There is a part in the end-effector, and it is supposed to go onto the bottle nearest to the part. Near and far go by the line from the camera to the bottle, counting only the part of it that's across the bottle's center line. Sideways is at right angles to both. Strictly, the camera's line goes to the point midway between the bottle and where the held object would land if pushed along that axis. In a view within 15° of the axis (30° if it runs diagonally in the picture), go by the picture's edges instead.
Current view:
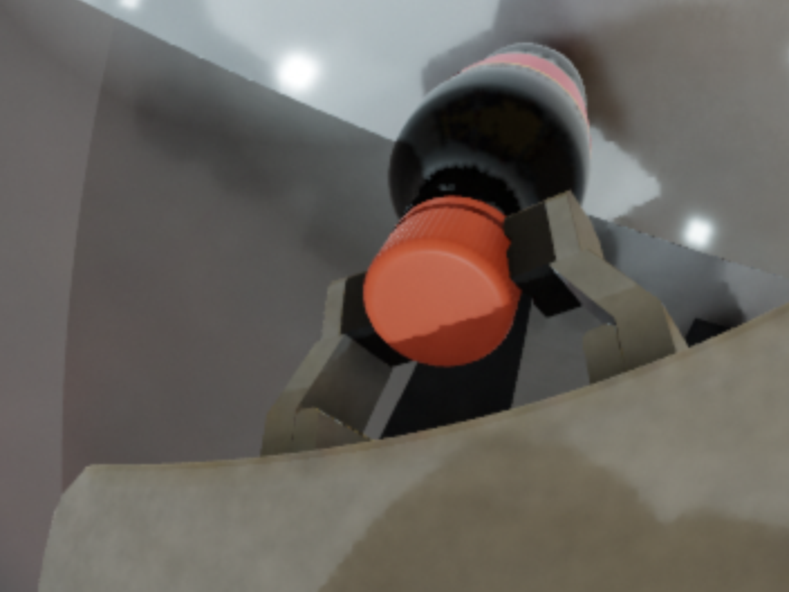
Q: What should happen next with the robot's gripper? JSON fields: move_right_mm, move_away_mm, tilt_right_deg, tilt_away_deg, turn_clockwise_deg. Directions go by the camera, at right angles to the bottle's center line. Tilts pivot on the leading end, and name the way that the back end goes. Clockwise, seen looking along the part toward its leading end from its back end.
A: {"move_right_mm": -2.8, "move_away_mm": -2.6, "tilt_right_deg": -1, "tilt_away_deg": -3, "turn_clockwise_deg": 0}

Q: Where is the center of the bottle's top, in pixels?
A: (452, 241)

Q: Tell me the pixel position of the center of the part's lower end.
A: (457, 259)

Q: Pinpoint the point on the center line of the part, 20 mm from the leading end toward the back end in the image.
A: (436, 305)

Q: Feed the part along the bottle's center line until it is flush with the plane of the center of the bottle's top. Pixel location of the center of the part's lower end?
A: (459, 256)
